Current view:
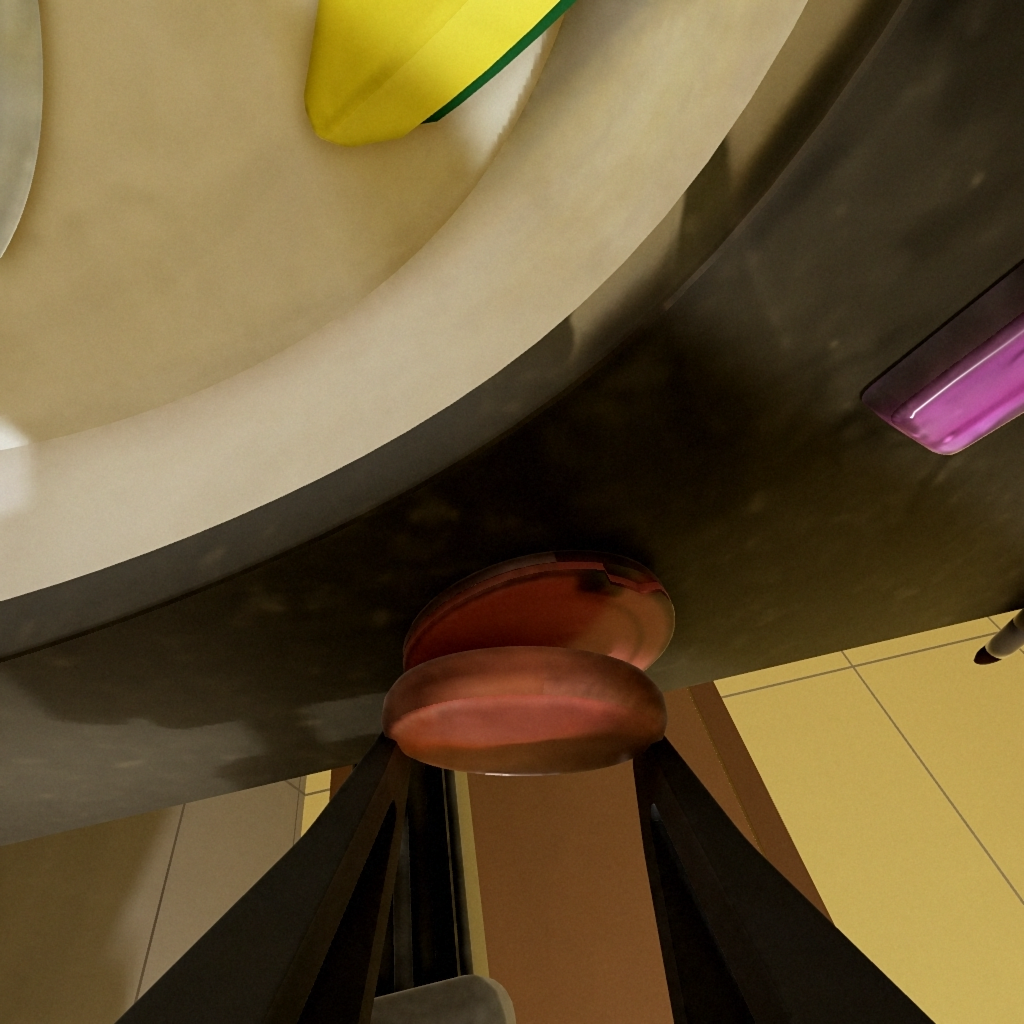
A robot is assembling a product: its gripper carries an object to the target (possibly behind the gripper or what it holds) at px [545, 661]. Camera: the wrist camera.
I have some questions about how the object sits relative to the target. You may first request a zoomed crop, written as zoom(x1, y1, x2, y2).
zoom(200, 260, 790, 850)
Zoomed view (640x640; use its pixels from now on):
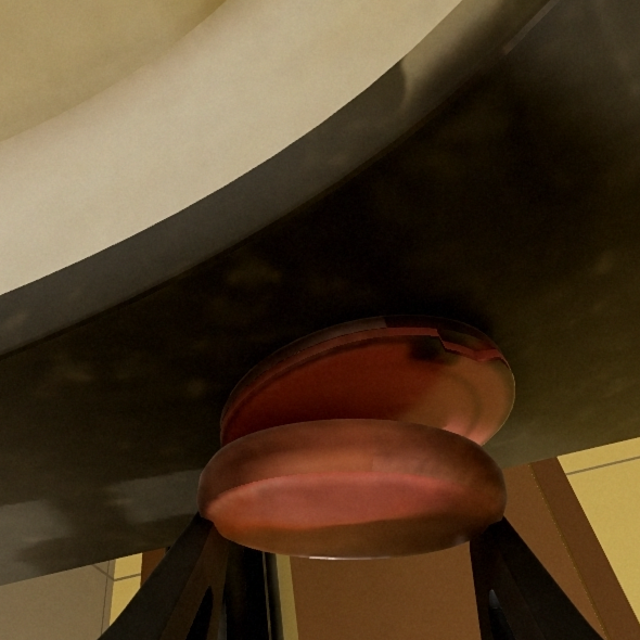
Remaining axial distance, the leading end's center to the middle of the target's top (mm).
8.7 mm
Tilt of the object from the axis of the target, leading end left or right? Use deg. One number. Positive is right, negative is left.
12
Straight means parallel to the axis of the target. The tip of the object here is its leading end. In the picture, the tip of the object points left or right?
right
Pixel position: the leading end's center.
(350, 469)
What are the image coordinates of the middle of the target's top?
(374, 435)
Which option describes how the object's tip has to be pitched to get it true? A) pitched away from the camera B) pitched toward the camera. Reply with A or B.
A
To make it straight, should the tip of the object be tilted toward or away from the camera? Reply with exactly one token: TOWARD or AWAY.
AWAY
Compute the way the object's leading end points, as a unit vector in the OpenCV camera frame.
[0.01, -0.77, 0.64]
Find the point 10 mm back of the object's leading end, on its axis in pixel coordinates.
(350, 522)
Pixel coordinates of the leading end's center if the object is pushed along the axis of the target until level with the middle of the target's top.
(341, 430)
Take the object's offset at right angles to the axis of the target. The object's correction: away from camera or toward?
Away from the camera.
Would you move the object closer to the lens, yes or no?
No
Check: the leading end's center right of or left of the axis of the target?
Left
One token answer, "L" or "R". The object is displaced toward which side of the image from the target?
L
